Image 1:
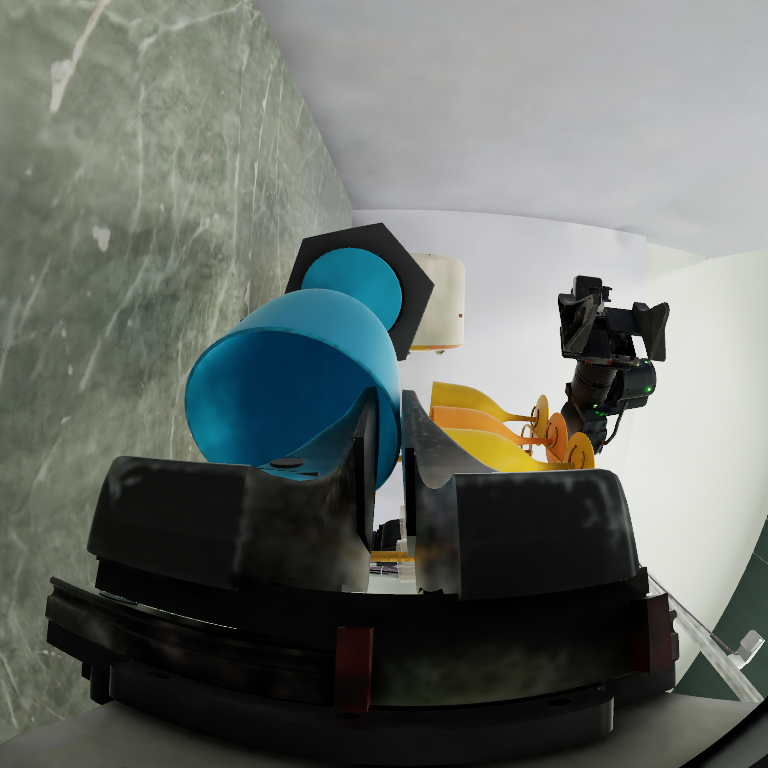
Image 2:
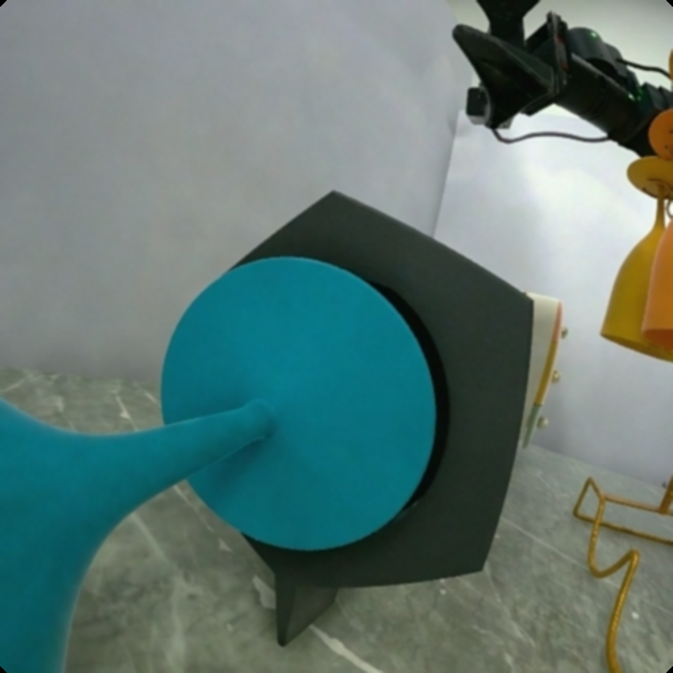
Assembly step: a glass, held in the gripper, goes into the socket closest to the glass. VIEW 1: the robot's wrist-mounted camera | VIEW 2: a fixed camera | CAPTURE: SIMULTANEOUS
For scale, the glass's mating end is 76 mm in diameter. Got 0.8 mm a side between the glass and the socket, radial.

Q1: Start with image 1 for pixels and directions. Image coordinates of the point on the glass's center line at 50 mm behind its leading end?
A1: x=338, y=320
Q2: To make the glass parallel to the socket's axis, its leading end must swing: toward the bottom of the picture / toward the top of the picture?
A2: down
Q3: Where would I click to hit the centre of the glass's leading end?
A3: x=350, y=297
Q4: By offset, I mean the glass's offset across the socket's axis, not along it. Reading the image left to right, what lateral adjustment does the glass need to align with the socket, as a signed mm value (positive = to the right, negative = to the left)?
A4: +1.1 mm
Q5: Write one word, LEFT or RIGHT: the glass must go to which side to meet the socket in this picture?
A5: RIGHT
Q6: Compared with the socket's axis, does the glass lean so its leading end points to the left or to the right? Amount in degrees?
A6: 0°
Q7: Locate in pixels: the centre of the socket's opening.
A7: x=353, y=298
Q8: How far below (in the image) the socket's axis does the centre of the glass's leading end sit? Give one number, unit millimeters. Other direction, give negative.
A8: -0.7
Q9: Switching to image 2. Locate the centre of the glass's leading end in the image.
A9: x=275, y=413
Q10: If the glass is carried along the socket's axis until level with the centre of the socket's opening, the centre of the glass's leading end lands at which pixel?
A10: x=300, y=410
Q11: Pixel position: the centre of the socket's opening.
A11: x=302, y=407
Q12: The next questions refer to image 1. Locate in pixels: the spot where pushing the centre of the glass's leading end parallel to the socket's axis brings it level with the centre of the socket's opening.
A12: x=352, y=297
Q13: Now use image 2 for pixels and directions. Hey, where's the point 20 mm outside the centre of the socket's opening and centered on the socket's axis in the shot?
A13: x=249, y=413
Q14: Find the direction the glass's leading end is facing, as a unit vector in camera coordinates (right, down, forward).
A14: [0.27, 0.03, 0.96]
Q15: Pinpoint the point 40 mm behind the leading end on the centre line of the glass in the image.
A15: x=154, y=461
